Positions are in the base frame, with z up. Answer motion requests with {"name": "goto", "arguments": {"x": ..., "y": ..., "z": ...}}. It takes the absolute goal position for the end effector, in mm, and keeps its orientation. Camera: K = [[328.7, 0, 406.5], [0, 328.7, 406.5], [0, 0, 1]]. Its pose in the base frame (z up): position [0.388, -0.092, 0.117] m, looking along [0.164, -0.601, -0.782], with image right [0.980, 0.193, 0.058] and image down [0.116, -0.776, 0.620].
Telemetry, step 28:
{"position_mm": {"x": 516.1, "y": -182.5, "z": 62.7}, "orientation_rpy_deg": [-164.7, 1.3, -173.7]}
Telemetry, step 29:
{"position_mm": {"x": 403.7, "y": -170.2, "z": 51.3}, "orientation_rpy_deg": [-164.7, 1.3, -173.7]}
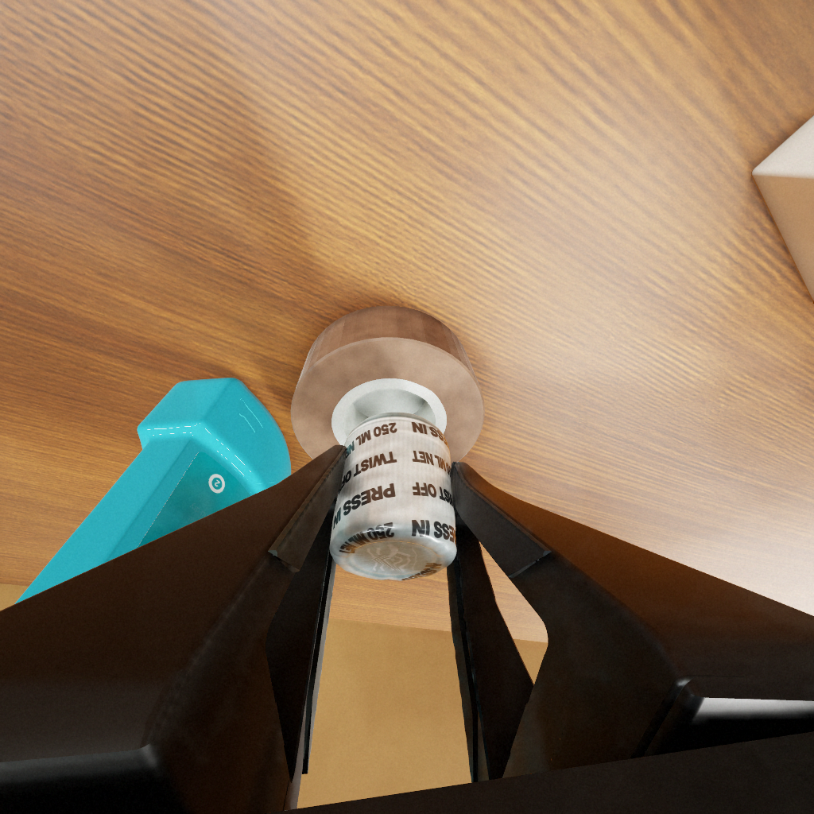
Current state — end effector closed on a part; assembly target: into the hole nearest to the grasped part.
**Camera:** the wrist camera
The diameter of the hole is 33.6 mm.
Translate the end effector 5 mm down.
{"name": "goto", "arguments": {"x": 403.7, "y": -170.2, "z": 46.3}}
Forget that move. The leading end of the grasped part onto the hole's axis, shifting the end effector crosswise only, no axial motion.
{"name": "goto", "arguments": {"x": 402.5, "y": -175.7, "z": 51.3}}
